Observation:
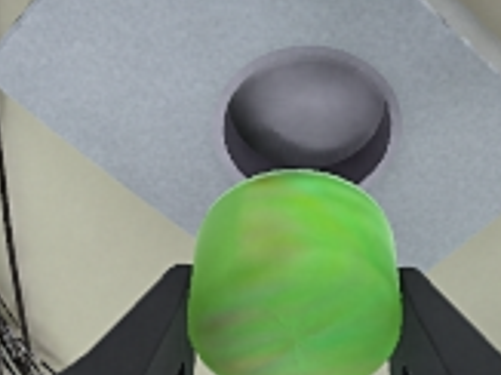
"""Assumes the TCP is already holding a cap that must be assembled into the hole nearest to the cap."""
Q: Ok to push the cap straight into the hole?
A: Not yet. Move the cap 2 mm right and 2 mm toward the camera. Then push it straight in.
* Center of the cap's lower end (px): [294, 246]
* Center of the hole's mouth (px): [307, 131]
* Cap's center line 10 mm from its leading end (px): [294, 291]
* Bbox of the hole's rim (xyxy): [223, 55, 391, 199]
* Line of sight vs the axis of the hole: 31.0°
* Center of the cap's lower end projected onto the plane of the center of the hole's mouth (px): [295, 140]
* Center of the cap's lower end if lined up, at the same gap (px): [309, 237]
